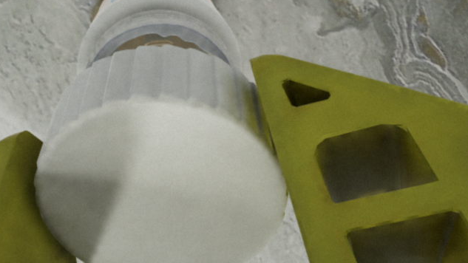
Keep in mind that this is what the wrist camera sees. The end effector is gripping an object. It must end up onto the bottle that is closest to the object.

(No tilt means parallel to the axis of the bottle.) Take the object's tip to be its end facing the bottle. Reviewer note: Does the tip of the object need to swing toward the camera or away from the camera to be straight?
The tip needs to swing 13.7° away from the camera.
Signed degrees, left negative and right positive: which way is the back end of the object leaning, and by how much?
-3.9°
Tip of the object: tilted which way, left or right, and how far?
3.9° to the right
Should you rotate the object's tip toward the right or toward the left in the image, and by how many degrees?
Toward the left, 3.9°
